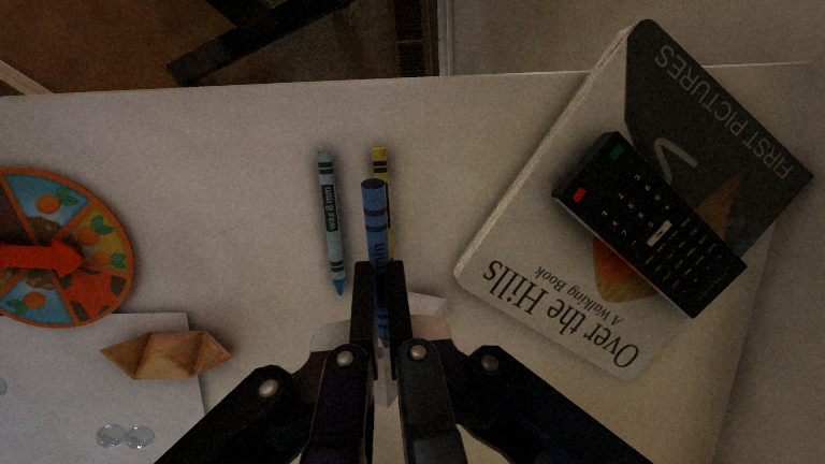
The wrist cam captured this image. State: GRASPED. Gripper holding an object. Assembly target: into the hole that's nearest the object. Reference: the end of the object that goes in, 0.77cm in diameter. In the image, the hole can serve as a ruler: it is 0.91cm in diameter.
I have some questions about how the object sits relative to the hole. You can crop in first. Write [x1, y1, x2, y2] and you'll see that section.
[330, 290, 440, 400]
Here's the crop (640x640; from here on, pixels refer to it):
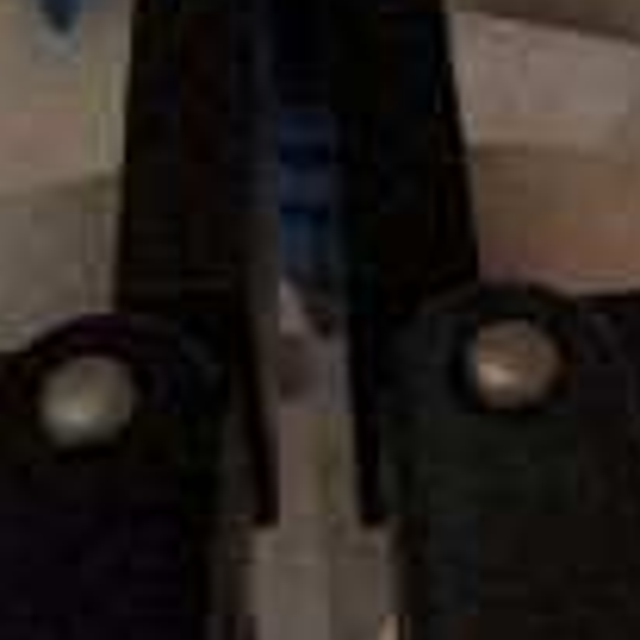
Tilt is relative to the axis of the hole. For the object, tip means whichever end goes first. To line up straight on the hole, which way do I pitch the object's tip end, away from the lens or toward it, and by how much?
Toward the lens, 19°
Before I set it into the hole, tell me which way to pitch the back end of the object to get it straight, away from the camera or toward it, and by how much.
Away from the camera by 19°
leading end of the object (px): (328, 329)
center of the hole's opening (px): (272, 369)
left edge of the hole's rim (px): (217, 376)
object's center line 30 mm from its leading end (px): (307, 74)
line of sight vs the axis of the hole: 54°
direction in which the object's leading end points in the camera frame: [0.01, 0.82, 0.57]
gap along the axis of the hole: 2.8 mm
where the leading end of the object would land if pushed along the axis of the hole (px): (330, 358)
